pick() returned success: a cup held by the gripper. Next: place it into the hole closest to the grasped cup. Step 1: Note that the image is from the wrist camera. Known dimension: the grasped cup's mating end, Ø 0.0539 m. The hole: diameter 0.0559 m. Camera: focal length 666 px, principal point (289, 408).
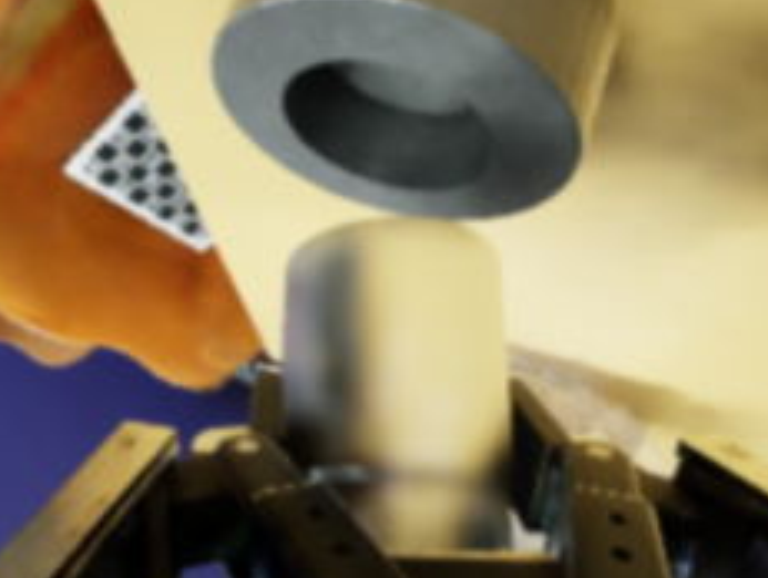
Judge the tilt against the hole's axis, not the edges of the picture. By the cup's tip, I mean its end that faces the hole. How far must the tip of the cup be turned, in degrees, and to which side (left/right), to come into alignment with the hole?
18 degrees, right
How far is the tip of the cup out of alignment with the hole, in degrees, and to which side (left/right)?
18 degrees, left
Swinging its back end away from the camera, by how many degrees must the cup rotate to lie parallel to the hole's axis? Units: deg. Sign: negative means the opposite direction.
4
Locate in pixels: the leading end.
(390, 254)
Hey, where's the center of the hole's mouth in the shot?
(386, 134)
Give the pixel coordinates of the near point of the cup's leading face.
(405, 211)
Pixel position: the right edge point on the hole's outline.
(491, 166)
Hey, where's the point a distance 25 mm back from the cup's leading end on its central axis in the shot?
(391, 351)
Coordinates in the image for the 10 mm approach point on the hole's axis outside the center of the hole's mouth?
(374, 170)
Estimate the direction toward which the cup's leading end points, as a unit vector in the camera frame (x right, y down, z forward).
[0.01, -0.99, 0.16]
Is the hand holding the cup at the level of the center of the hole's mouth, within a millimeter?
No
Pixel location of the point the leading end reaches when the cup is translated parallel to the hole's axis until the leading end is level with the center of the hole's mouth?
(424, 148)
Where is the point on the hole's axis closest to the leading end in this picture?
(350, 240)
